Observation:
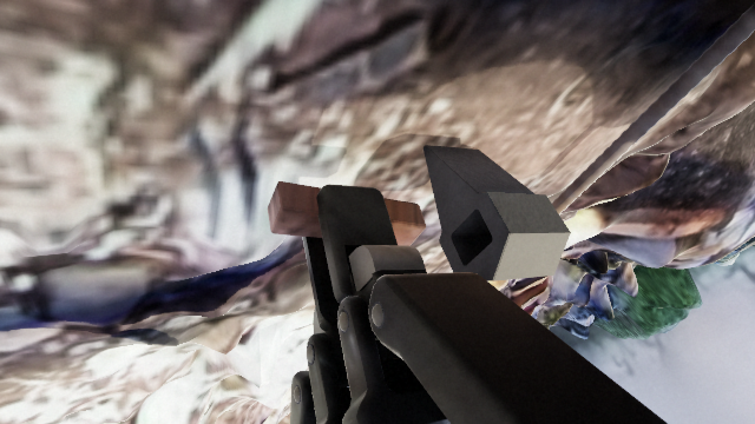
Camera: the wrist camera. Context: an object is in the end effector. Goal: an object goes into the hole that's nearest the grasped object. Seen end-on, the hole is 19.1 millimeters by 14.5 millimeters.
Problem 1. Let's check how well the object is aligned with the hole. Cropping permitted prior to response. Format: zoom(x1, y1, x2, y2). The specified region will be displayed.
zoom(190, 40, 530, 380)
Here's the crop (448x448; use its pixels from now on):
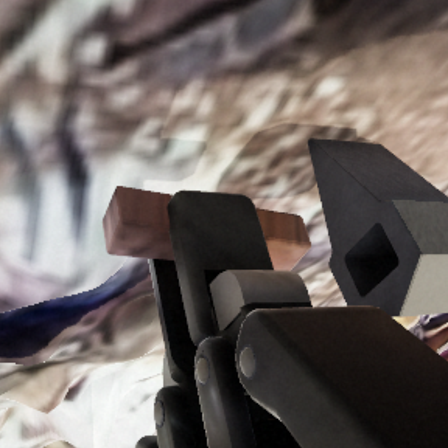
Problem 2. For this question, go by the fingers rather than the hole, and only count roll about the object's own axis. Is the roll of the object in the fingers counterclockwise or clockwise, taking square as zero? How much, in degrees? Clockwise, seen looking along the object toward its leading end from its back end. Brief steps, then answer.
Across its leading end, its midline runs from [292, 230] to [301, 261]
Square in the fingers, that would run from [293, 230] to [301, 261]
So it's rolled about 0°
Final answer: 0°
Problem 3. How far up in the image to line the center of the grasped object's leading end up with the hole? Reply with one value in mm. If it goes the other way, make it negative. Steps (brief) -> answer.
Leading end at [297, 245], hole at [370, 260]
Gap along the axis ≈ 22.8 mm
Pushed straight in, it lands at [358, 245]
Its miss has a component of 14.8 px up in the image
Scale that way ≈ 3.43 px/mm
Offset = 14.8 / 3.43 = 4.3 mm
Final answer: -4.3
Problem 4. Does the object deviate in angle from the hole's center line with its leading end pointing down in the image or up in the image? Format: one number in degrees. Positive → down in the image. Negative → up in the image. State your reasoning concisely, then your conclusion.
Leading end at [297, 245]
50 mm back along its center line: [118, 225]
If it were straight, that would be at [122, 246]
The difference has a component of 21.9 px up in the image
At about 4.33 px/mm, that's 21.9 / 4.33 = 5.1 mm
Its back end leans asin(5.1 / 50) = 6° that way, so its leading end points down in the image
Final answer: 6
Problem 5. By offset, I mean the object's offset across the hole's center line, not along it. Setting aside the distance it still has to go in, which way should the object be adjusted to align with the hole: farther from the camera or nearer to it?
Nearer
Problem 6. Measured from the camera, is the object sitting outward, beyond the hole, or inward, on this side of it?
Outward
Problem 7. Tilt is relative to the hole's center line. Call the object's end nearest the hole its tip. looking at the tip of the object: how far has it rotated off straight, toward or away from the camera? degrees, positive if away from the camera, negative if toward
-4°
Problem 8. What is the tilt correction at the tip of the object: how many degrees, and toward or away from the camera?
4° away from the camera
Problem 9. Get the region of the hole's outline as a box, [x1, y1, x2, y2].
[342, 220, 401, 299]
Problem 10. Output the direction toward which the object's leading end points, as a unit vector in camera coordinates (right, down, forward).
[0.87, 0.11, 0.47]
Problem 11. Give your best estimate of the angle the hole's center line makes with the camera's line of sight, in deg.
45°
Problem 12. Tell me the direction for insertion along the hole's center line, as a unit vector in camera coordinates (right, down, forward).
[0.84, 0.01, 0.54]
